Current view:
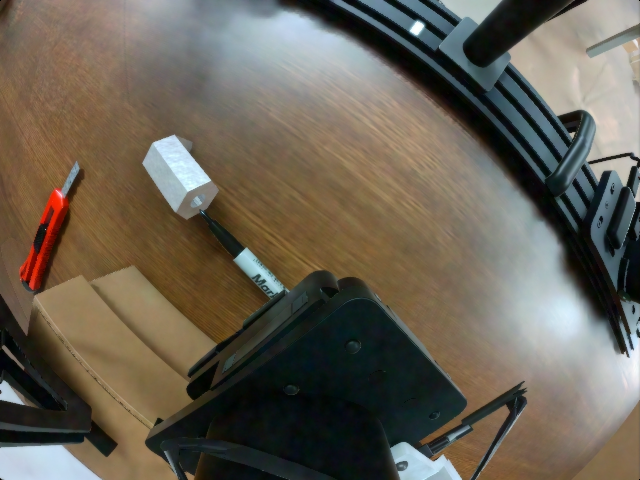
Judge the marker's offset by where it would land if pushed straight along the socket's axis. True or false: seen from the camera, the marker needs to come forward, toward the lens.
True
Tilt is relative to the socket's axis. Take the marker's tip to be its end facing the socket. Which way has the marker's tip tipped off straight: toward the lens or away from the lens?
Toward the lens, by 17°.
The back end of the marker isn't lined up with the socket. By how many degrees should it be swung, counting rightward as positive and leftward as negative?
-3°
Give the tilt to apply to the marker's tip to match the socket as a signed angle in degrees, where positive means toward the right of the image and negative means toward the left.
+3°
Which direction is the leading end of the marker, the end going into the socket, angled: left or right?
left
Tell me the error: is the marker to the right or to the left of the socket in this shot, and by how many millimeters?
To the left, 2.4 millimeters
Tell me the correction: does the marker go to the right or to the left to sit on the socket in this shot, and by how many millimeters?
To the right, 2.4 millimeters
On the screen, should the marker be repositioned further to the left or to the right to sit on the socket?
It should be repositioned further to the right.
